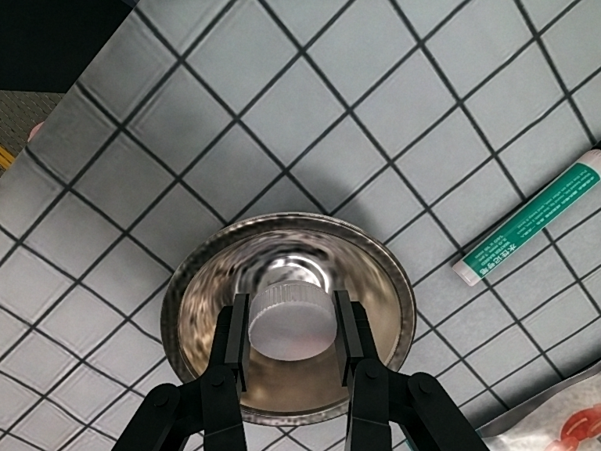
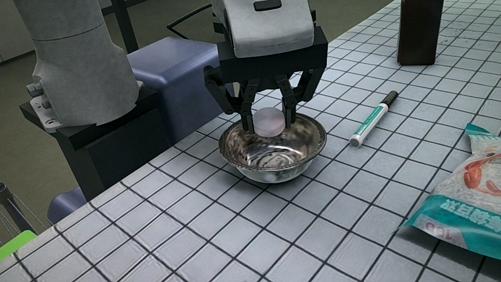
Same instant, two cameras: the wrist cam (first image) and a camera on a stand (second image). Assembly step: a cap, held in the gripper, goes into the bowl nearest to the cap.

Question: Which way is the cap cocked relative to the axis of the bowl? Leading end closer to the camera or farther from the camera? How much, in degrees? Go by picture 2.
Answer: farther, 13°

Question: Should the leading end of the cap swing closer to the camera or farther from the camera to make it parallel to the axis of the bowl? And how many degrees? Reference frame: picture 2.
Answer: closer, 13°

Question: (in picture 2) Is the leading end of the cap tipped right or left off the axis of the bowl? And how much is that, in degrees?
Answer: left, 2°

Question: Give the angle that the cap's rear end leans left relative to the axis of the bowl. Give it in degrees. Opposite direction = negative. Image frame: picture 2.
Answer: -2

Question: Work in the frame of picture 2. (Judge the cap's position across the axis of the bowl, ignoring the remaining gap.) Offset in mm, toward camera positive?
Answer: -17.9 mm

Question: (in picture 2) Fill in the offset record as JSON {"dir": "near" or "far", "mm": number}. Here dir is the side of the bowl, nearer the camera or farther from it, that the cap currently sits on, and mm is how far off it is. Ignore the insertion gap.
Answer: {"dir": "far", "mm": 17.9}
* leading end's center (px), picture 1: (291, 310)
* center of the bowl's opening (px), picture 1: (292, 333)
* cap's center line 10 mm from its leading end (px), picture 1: (292, 326)
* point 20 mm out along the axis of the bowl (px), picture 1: (294, 361)
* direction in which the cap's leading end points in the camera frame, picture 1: [-0.06, -0.56, 0.83]
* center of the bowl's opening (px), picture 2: (271, 136)
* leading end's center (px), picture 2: (268, 125)
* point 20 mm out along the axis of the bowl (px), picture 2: (270, 123)
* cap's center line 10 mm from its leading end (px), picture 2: (268, 120)
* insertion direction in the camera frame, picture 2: [0.12, 0.82, 0.55]
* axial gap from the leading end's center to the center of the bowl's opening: 5.5 mm
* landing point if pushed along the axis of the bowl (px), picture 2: (269, 129)
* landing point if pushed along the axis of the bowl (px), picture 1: (291, 303)
